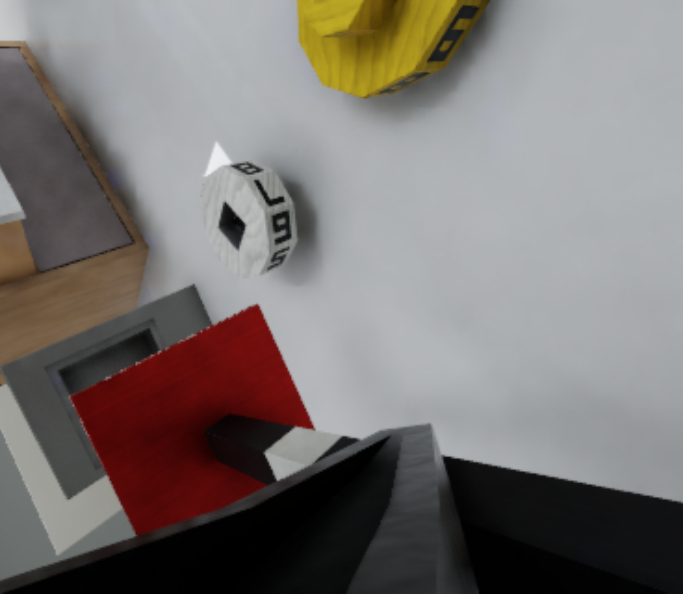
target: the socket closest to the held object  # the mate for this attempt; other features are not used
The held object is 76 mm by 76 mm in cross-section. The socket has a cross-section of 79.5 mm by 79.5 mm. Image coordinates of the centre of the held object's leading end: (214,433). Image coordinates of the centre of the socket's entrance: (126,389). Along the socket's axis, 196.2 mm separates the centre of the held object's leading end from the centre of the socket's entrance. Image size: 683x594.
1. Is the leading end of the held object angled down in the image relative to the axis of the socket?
Yes
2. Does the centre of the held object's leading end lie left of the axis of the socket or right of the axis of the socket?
Left
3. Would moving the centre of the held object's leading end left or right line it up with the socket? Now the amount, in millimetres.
Right, 6.3 mm
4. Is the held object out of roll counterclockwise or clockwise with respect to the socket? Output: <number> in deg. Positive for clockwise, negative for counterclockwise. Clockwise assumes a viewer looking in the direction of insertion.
1
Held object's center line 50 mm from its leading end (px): (290,458)
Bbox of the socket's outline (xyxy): [57, 328, 184, 457]
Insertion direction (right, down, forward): [-0.52, 0.13, 0.85]
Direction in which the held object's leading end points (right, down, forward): [-0.50, 0.19, 0.84]
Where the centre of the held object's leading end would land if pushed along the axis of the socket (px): (118,387)
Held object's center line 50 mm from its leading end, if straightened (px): (293,471)
